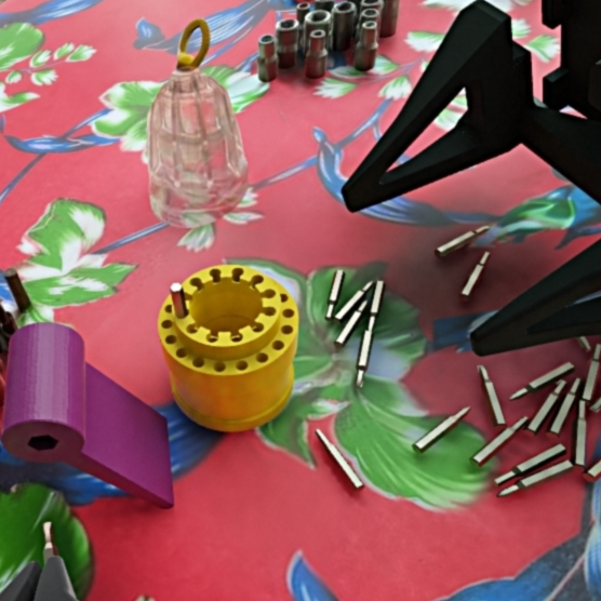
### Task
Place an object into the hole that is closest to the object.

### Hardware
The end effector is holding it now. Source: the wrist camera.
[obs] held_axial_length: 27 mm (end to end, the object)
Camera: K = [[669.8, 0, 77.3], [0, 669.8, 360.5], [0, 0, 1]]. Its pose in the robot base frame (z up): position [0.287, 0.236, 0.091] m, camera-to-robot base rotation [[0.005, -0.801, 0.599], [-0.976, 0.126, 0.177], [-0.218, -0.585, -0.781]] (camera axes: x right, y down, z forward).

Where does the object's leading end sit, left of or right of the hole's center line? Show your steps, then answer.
Leading end at x=47, y=522, hole at x=42, y=442
Gap along the axis ≈ 25.5 mm
Pushed straight in, it lands at x=49, y=447
Its miss has a component of 7.0 px right
Scale that way ≈ 3.14 px/mm
Offset = 7.0 / 3.14 = 2.2 mm
So: Right
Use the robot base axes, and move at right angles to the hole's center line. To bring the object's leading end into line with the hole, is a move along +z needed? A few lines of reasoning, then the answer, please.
Move right ≈ -2.2 mm, along [0.00, -0.96, -0.27]
Move farther from the camera ≈ -3.1 mm, along [0.00, 0.27, -0.96]
z: -2.2 × -0.27 + -3.1 × -0.96 = 3.6 mm
So: Yes
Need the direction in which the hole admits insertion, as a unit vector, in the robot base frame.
[1.00, 0.00, 0.00]
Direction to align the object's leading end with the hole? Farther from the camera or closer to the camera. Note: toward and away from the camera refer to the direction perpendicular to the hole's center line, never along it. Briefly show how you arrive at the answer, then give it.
Leading end at x=47, y=522, hole at x=42, y=442
Gap along the axis ≈ 25.5 mm
Pushed straight in, it lands at x=49, y=447
Its miss has a component of 4.8 px farther from the camera
Scale that way ≈ 1.56 px/mm
Offset = 4.8 / 1.56 = 3.1 mm
So: Closer
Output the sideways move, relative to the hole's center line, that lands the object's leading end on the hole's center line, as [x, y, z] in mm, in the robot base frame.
[0.0, 1.3, 3.6]
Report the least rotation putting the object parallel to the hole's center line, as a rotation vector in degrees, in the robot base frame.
[0, -3, -9]
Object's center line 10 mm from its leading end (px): x=50, y=554
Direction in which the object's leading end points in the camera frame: [-0.14, -0.74, 0.66]
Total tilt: 10°
